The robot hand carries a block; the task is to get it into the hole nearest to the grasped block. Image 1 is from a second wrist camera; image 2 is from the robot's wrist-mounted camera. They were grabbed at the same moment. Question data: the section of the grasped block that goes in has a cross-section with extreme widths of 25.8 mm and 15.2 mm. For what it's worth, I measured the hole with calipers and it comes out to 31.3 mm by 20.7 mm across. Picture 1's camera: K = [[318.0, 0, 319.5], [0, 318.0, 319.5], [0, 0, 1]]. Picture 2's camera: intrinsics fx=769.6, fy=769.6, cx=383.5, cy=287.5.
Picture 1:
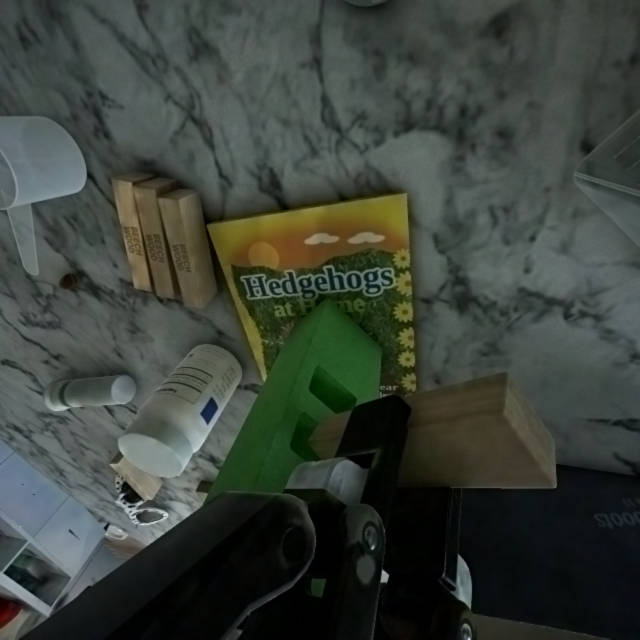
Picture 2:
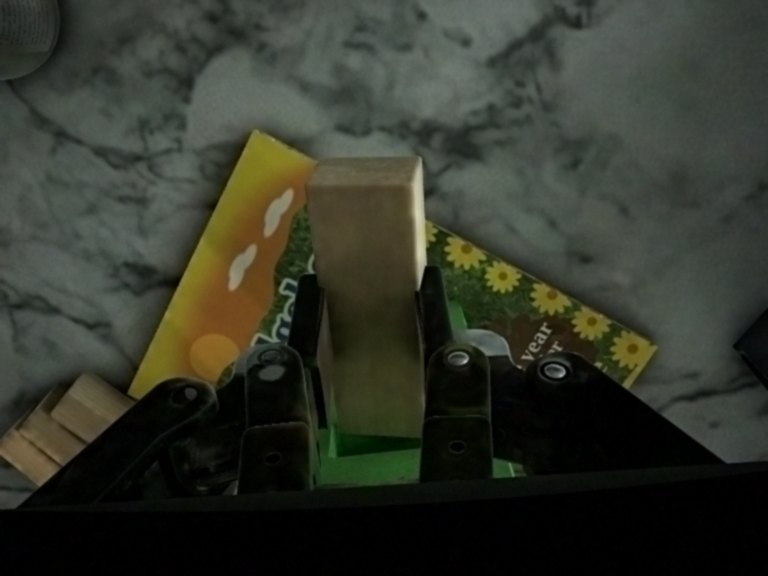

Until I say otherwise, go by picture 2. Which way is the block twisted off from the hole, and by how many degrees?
Clockwise, 12°

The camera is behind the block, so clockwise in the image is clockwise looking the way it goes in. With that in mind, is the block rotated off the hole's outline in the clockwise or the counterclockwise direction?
It's rotated off in the clockwise direction.

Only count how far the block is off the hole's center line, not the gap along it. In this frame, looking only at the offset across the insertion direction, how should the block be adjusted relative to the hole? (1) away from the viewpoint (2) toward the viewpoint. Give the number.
1

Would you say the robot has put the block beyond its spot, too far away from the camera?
No

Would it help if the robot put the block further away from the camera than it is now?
Yes

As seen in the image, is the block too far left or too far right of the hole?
Too far right

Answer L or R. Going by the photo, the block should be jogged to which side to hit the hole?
L

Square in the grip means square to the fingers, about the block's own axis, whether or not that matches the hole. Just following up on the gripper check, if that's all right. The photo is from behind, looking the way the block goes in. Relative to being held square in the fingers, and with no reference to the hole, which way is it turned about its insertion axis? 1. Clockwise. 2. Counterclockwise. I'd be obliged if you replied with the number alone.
1

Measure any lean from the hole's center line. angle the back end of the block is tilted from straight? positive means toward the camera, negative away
+14°

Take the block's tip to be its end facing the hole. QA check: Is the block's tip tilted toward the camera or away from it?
The tip is tilted 14° away from the camera.
